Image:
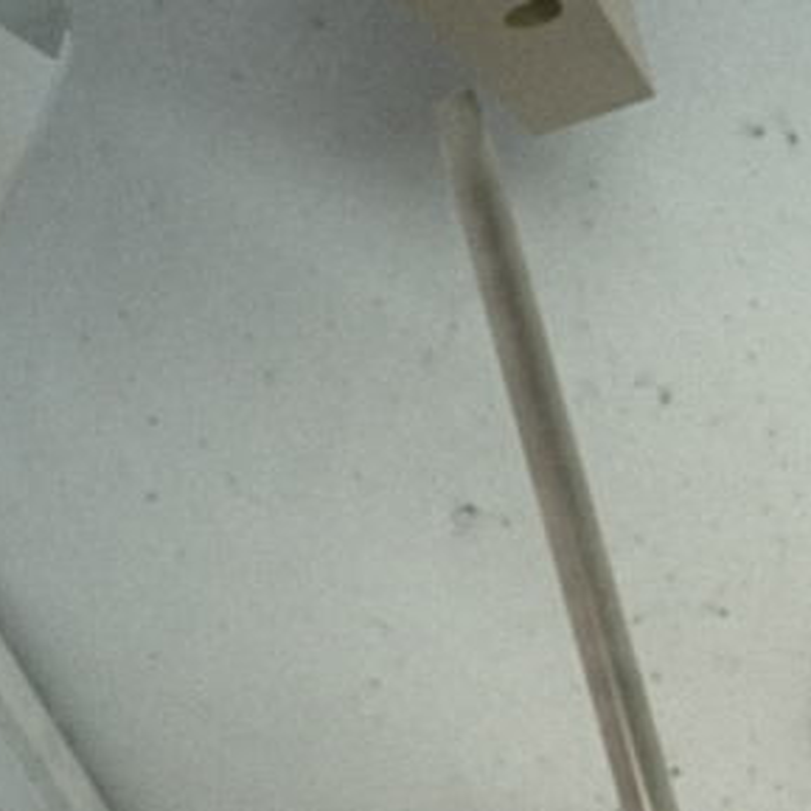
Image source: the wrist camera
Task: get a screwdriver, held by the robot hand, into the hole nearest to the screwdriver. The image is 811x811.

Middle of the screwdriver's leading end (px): (453, 98)
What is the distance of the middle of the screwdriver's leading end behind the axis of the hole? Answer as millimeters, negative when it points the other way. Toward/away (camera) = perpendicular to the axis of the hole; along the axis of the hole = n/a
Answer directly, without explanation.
-3.0
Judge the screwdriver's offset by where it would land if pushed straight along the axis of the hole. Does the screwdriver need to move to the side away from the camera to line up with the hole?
Yes
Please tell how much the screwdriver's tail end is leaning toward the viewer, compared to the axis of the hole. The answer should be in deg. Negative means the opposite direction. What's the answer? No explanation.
18.1
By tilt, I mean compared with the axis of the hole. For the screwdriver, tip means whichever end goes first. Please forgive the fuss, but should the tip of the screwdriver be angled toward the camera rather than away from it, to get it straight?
Yes
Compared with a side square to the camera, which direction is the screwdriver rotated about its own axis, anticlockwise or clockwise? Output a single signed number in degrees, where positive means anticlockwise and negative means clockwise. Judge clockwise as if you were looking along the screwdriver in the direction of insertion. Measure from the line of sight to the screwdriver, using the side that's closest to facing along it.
13.6
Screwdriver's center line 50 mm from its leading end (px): (596, 615)
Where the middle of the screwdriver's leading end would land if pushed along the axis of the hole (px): (432, 25)
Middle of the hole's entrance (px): (533, 14)
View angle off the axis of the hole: 69.5 degrees
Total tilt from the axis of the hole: 18.1 degrees
